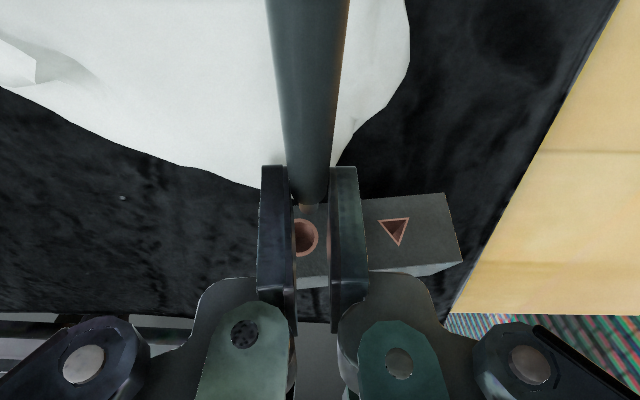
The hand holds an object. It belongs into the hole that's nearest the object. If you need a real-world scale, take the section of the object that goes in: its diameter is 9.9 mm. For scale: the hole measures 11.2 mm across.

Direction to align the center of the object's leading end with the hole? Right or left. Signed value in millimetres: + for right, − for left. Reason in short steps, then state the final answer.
Leading end at (308, 205), hole at (298, 237)
Gap along the axis ≈ 18.8 mm
Pushed straight in, it lands at (308, 223)
Its miss has a component of 11.0 px right
Scale that way ≈ 2.78 px/mm
Offset = 11.0 / 2.78 = 4.0 mm
Answer: -4.0

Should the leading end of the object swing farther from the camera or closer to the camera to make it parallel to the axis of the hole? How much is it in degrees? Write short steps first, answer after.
If it were straight, the object would be seen about 20° from end-on
It's seen about 21° from end-on
Its rear end leans 21 - 20 = 1° farther from the camera, so its leading end points closer to the camera
Answer: Farther, 1 degree

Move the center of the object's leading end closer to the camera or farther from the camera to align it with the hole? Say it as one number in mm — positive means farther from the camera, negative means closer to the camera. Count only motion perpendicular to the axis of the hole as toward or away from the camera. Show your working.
Leading end at (308, 205), hole at (298, 237)
Gap along the axis ≈ 18.8 mm
Pushed straight in, it lands at (308, 223)
Its miss has a component of 12.7 px farther from the camera
Scale that way ≈ 2.68 px/mm
Offset = 12.7 / 2.68 = 4.7 mm
Answer: -4.7

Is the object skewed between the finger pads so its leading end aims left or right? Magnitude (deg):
0 degrees
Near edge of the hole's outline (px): (299, 252)
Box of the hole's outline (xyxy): [283, 222, 314, 252]
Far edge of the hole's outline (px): (297, 222)
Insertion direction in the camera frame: [-0.03, 0.36, 0.93]
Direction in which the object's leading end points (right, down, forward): [-0.03, 0.38, 0.92]
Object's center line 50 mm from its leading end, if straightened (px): (307, 98)
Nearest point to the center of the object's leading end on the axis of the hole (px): (296, 221)
